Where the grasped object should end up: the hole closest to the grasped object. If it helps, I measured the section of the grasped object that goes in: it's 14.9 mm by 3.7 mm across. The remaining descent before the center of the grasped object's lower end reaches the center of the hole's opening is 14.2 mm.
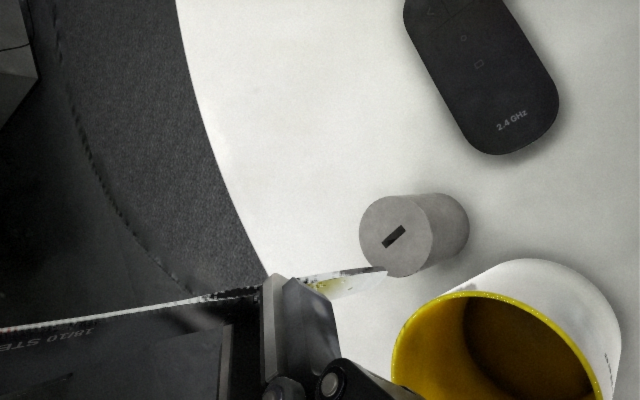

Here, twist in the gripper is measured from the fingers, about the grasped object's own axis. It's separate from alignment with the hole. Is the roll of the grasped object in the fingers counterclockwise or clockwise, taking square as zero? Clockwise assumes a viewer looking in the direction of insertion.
Counterclockwise
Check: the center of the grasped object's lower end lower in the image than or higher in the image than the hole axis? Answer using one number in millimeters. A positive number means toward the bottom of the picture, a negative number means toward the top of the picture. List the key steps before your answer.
Leading end at (381, 276), hole at (393, 236)
Gap along the axis ≈ 14.2 mm
Pushed straight in, it lands at (394, 271)
Its miss has a component of 33.5 px toward the bottom of the picture
Scale that way ≈ 1.92 px/mm
Offset = 33.5 / 1.92 = 17.4 mm
Answer: 17.4
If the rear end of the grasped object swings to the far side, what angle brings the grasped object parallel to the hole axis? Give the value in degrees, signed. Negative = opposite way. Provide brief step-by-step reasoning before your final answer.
Leading end at (381, 276)
50 mm back along its center line: (332, 286)
If it were straight, that would be at (323, 297)
The difference has a component of 10.5 px to the near side
At about 1.92 px/mm, that's 10.5 / 1.92 = 5.5 mm
Its rear end leans asin(5.5 / 50) = 6° that way, so its leading end points to the far side
Answer: 6
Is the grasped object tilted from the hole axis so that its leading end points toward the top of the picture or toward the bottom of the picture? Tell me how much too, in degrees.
Down, 4°
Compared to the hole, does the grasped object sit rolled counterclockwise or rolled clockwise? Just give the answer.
Counterclockwise
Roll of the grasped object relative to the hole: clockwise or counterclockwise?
Counterclockwise
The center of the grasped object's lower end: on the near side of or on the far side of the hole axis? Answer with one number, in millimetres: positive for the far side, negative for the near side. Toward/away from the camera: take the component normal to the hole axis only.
6.1
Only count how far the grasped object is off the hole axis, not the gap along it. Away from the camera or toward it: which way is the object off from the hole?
away
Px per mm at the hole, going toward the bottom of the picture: 1.9
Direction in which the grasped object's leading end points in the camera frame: [0.52, 0.06, 0.85]
